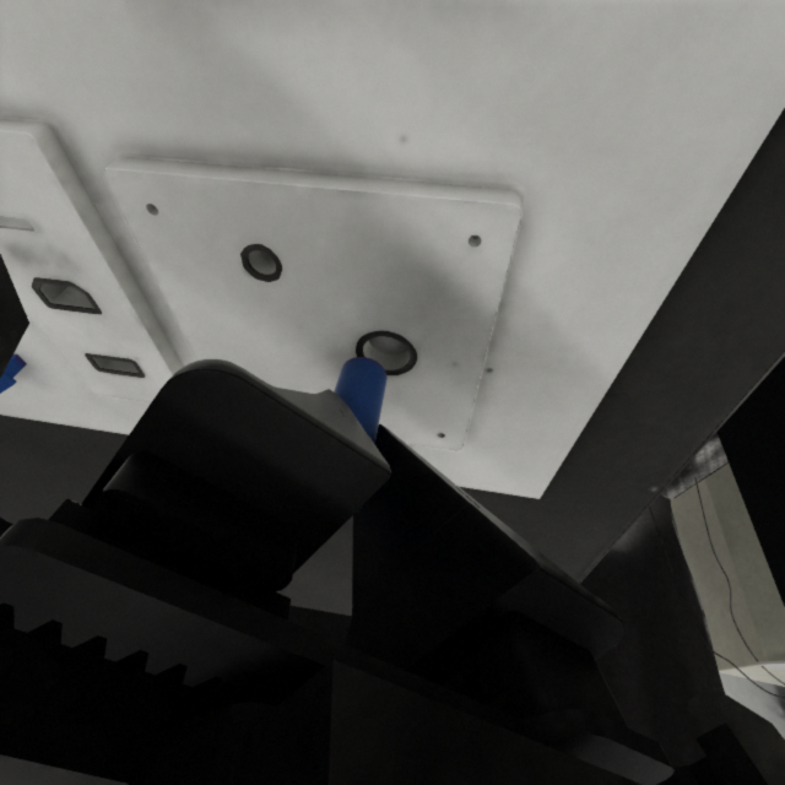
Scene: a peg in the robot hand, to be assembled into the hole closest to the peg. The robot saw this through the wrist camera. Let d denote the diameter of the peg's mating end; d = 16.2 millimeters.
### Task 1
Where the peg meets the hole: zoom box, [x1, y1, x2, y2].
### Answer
[320, 320, 460, 460]
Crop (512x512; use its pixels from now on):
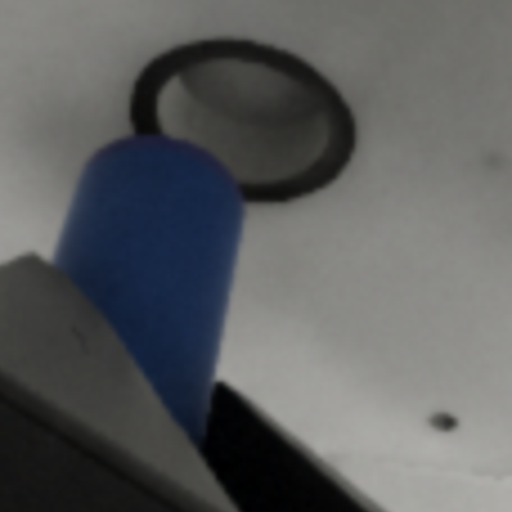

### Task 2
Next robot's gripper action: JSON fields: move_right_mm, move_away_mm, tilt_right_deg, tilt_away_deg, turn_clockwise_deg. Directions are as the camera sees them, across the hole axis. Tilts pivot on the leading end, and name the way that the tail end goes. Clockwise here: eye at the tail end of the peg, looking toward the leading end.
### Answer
{"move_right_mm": 5.5, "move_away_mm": -4.0, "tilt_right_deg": -1, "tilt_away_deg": 10, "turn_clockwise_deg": 0}
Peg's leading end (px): (161, 201)
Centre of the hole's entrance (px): (242, 125)
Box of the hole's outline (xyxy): [155, 59, 329, 186]
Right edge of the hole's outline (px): (327, 148)
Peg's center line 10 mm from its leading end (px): (142, 270)
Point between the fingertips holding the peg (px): (123, 366)
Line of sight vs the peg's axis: 39 deg
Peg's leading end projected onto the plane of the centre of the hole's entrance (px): (179, 138)
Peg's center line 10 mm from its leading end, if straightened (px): (137, 283)
